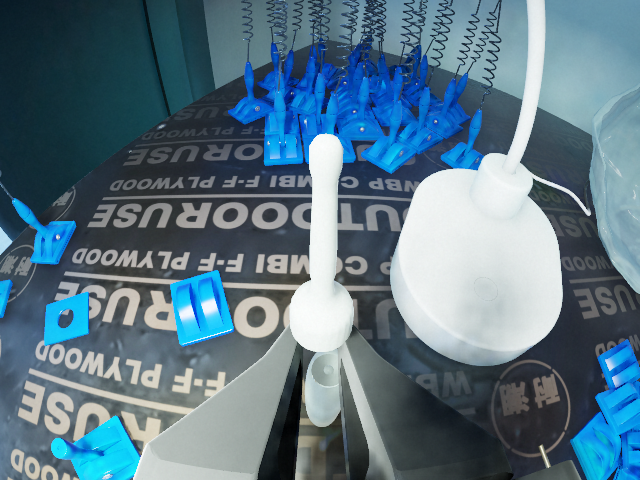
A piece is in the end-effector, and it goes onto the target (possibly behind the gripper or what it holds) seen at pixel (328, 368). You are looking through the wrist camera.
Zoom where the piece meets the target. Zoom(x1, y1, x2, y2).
zoom(230, 260, 370, 400)
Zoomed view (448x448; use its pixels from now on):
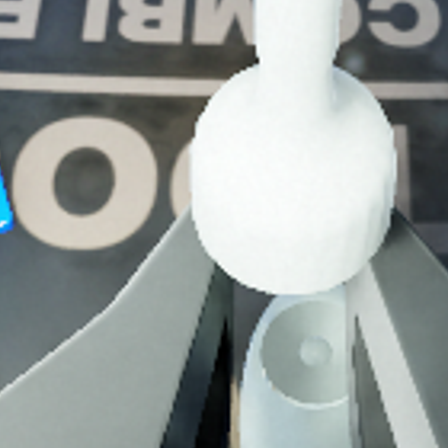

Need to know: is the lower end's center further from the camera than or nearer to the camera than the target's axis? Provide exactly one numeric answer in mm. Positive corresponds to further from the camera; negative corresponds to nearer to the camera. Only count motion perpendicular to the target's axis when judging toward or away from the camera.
3.0

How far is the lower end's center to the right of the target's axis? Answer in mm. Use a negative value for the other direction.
-4.3

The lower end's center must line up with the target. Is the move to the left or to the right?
Right

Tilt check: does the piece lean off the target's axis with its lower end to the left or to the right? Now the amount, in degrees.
Right, 1 deg

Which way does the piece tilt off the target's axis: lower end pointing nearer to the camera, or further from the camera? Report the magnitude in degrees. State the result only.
Nearer, 2 deg
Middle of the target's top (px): (316, 348)
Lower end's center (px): (292, 204)
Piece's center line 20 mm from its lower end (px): (295, 87)
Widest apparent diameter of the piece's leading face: 200 px
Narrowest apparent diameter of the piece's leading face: 177 px
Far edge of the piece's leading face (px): (303, 119)
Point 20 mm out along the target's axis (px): (326, 294)
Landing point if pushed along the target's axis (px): (283, 320)
